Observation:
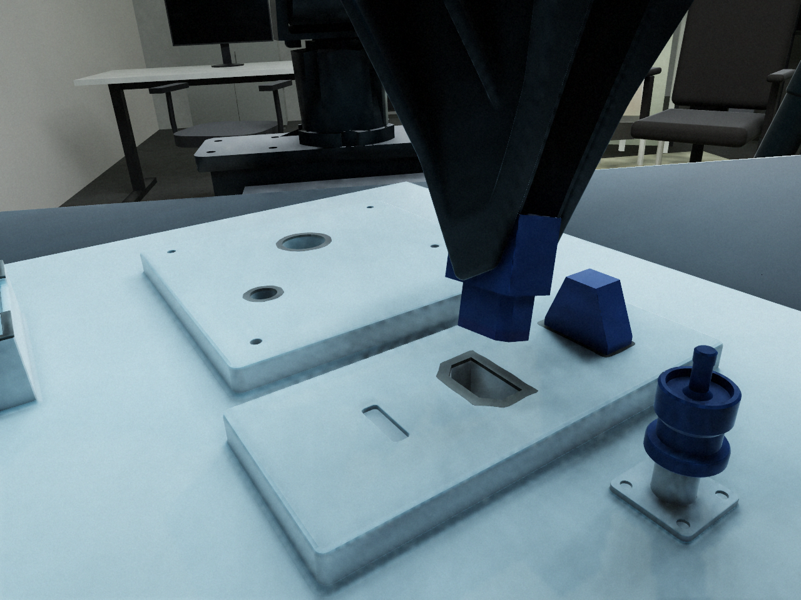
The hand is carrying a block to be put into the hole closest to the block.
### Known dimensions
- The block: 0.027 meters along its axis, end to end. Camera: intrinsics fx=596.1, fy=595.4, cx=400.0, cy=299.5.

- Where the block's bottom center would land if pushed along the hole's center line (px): [487, 387]
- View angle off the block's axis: 77°
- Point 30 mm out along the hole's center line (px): [481, 262]

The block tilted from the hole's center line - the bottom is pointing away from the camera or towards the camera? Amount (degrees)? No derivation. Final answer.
16° towards
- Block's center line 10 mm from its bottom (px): [495, 287]
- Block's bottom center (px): [489, 331]
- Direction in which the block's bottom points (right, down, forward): [-0.11, 0.98, 0.19]
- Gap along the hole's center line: 1.46 cm
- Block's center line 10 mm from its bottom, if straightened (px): [490, 291]

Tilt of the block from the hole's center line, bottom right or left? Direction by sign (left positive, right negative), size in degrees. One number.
6

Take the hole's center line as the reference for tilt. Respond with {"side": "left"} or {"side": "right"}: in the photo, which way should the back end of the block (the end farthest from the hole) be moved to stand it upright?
{"side": "left"}
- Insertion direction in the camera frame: [0.04, 0.90, 0.43]
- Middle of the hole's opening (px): [479, 379]

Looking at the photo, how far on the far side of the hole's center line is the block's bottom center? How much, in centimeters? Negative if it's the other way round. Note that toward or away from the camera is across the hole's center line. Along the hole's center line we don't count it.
-0.31

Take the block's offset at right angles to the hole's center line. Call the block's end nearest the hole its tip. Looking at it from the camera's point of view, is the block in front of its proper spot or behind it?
front
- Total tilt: 17°
